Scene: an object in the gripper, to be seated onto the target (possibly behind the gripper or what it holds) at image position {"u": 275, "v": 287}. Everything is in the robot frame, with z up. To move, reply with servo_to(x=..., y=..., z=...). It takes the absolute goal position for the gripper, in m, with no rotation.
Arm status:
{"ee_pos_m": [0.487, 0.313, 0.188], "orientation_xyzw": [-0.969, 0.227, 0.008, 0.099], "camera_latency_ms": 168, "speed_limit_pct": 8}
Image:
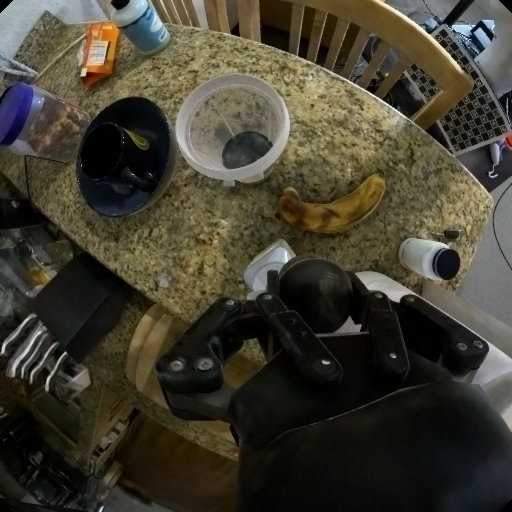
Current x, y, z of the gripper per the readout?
[0.487, 0.313, 0.188]
